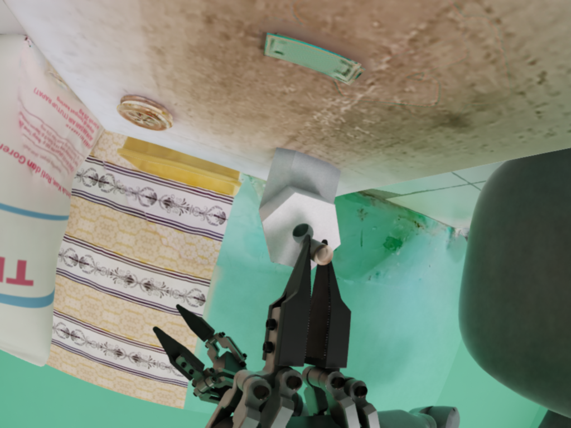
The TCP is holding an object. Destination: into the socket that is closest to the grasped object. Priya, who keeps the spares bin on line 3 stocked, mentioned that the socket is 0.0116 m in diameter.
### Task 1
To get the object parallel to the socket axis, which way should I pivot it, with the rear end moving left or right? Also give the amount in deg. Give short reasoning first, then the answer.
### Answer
Leading end at [307, 246]
20 mm back along its center line: [323, 255]
If it were straight, that would be at [317, 261]
The difference has a component of 6.3 px right
At about 2.15 px/mm, that's 6.3 / 2.15 = 2.9 mm
Its rear end leans asin(2.9 / 20) = 8° that way, so its leading end points left
Answer: 8 deg left
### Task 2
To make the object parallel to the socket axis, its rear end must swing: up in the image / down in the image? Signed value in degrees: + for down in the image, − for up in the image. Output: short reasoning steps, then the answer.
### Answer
Leading end at [307, 246]
20 mm back along its center line: [323, 255]
If it were straight, that would be at [317, 261]
The difference has a component of 5.8 px up in the image
At about 2.05 px/mm, that's 5.8 / 2.05 = 2.8 mm
Its rear end leans asin(2.8 / 20) = 8° that way, so its leading end points down in the image
Answer: 8
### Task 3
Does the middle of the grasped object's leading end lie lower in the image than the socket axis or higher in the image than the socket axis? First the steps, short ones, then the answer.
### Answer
Leading end at [307, 246], socket at [303, 233]
Gap along the axis ≈ 6.4 mm
Pushed straight in, it lands at [304, 242]
Its miss has a component of 8.6 px down in the image
Scale that way ≈ 1.77 px/mm
Offset = 8.6 / 1.77 = 4.9 mm
Answer: Lower
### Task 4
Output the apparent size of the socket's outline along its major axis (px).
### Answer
22
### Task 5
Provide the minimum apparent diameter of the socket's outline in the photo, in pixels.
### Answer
20
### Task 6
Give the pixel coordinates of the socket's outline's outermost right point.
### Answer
[313, 233]
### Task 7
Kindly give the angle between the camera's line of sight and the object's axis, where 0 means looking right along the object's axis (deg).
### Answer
24
